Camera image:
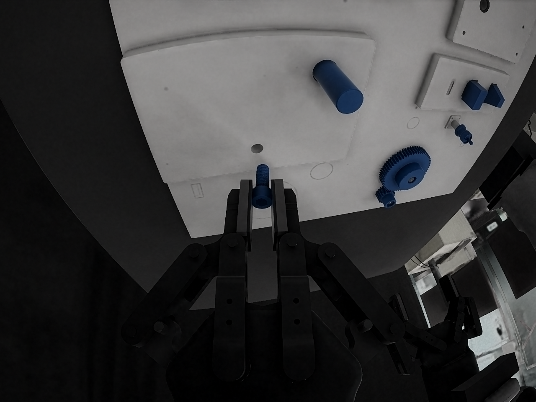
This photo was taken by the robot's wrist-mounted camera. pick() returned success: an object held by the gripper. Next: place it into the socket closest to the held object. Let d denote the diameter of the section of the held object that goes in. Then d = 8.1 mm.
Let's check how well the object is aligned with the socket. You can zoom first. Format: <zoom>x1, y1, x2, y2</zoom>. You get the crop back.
<zoom>210, 130, 310, 230</zoom>
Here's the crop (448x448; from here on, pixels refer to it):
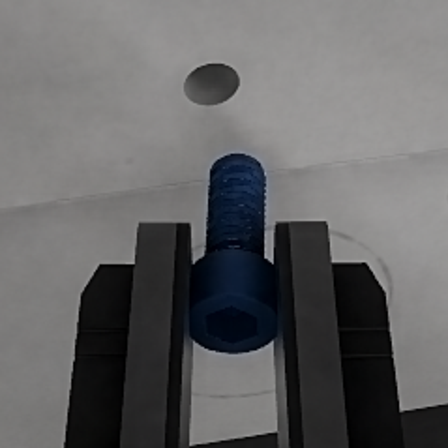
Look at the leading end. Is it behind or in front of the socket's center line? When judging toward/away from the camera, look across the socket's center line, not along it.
In front
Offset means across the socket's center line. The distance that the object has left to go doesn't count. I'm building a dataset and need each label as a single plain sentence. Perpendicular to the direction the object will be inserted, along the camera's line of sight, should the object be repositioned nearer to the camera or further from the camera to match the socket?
It should be repositioned further from the camera.
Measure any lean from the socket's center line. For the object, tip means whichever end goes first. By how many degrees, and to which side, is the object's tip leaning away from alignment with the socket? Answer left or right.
11 degrees, right
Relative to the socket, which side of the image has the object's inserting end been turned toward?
Right
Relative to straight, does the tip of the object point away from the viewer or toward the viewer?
away
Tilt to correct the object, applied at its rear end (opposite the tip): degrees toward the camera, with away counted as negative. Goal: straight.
-4°
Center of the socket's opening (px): (211, 85)
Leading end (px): (237, 173)
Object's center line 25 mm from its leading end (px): (232, 307)
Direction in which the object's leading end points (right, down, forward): [0.01, -0.78, 0.62]
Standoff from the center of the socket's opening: 24 mm
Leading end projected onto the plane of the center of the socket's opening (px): (210, 65)
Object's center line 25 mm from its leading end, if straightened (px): (271, 307)
